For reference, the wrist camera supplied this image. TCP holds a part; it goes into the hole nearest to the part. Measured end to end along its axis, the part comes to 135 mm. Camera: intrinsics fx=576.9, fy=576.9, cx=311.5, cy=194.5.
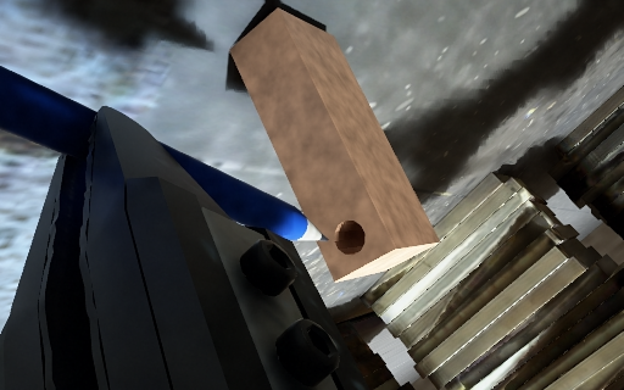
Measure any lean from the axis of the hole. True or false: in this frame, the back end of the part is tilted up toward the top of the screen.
True

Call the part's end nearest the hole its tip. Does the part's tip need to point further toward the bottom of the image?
No
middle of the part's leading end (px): (327, 240)

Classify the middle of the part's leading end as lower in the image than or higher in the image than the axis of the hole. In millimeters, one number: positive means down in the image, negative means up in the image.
+0.1
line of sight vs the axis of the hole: 28°
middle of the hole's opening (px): (349, 237)
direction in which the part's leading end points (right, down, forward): [0.58, 0.30, 0.76]
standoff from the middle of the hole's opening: 10.6 mm

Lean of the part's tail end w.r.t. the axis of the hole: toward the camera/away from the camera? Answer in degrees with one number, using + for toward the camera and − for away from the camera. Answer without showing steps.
-4
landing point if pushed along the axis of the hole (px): (349, 237)
